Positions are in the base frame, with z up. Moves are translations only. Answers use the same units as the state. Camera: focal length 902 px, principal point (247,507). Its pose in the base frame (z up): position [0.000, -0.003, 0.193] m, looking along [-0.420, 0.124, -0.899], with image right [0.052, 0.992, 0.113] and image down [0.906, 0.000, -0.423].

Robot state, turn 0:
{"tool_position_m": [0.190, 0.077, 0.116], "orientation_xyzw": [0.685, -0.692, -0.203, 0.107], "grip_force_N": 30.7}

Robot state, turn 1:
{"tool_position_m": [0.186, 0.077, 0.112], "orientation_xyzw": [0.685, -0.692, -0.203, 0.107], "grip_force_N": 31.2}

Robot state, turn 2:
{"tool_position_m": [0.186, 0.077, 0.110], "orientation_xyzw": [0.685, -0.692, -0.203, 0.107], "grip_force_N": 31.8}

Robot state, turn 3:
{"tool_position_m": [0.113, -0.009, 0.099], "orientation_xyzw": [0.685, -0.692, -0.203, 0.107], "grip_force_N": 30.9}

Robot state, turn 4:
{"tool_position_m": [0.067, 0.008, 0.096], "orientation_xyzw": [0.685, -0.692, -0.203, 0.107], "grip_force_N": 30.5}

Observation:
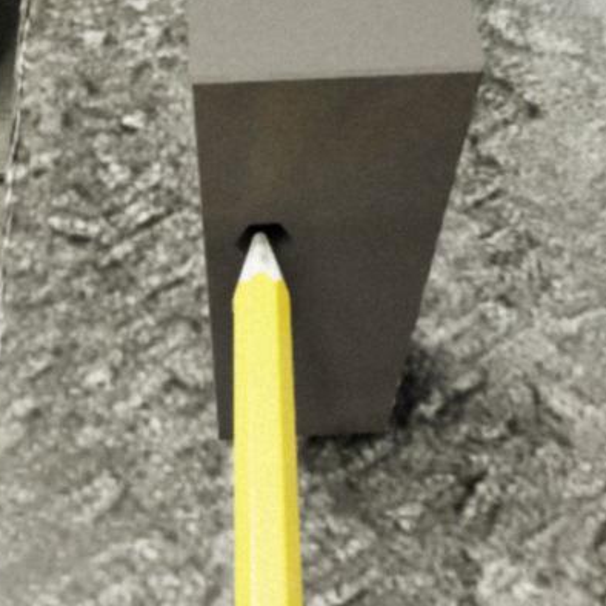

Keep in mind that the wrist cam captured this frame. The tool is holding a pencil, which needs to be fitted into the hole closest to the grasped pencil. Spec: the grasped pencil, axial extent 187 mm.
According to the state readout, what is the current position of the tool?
[0.067, 0.008, 0.096]
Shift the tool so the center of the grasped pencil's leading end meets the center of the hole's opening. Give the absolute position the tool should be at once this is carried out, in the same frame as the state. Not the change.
[0.066, 0.009, 0.093]
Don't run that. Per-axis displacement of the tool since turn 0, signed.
[-0.123, -0.069, -0.020]
